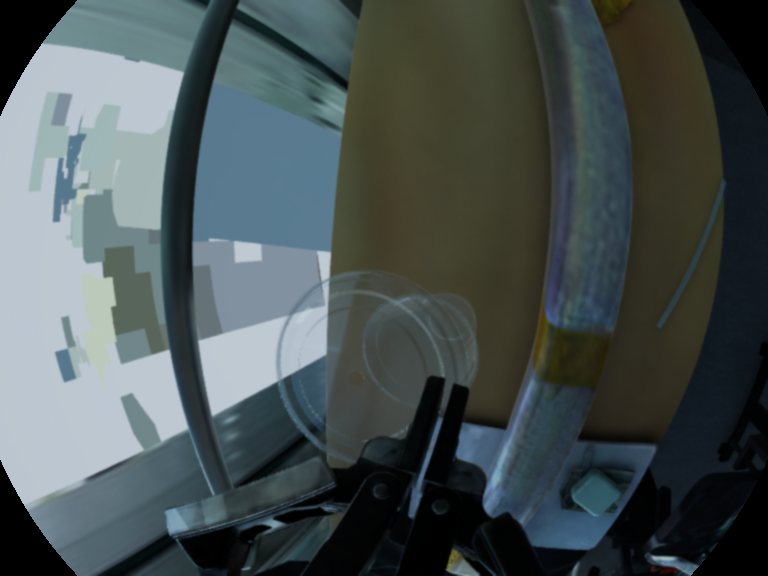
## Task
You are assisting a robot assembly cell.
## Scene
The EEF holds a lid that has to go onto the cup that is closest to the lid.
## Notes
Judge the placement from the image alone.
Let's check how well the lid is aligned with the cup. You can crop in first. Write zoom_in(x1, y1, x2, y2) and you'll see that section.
zoom_in(140, 120, 470, 450)
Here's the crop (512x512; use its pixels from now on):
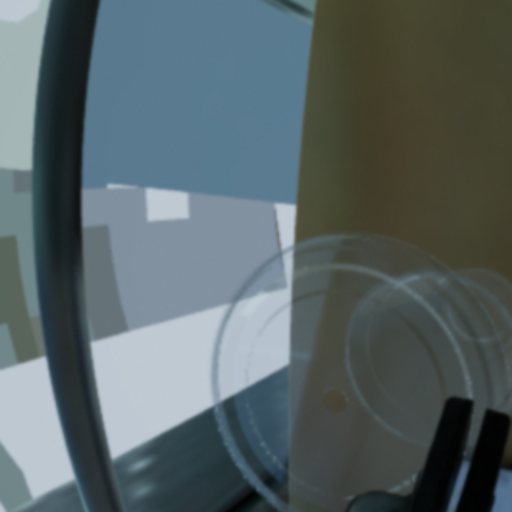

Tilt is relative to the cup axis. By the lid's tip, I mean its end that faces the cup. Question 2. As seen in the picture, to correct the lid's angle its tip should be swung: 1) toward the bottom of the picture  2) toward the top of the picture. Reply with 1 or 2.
2

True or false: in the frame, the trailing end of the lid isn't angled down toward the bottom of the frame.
True

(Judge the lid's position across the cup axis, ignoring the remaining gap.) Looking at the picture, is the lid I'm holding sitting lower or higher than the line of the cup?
higher

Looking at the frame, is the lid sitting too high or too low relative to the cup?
Too high

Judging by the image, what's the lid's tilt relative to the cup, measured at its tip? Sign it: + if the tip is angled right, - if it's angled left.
-6°

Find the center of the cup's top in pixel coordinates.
(429, 365)

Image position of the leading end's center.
(345, 394)

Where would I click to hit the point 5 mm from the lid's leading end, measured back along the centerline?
(338, 398)

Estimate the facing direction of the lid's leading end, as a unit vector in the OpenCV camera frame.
[0.32, 0.05, 0.95]

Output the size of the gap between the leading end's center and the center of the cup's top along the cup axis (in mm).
81 mm

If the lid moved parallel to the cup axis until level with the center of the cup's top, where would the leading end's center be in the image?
(434, 321)
